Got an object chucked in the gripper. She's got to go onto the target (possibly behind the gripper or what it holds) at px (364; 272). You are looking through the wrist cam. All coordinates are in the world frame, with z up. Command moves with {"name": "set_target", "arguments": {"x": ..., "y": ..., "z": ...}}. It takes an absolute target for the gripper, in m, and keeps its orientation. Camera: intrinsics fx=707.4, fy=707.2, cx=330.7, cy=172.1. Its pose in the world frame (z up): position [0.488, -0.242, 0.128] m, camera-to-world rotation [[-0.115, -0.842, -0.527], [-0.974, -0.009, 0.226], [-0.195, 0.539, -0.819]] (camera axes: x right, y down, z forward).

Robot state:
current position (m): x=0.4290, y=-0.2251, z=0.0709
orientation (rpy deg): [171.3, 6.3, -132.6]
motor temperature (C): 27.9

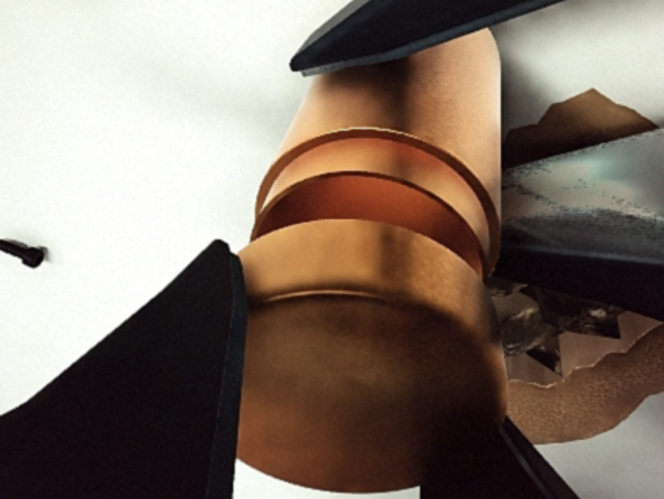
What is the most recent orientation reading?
[171.3, 6.3, -132.6]
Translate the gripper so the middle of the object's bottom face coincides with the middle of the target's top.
{"name": "set_target", "arguments": {"x": 0.4293, "y": -0.2253, "z": 0.0609}}
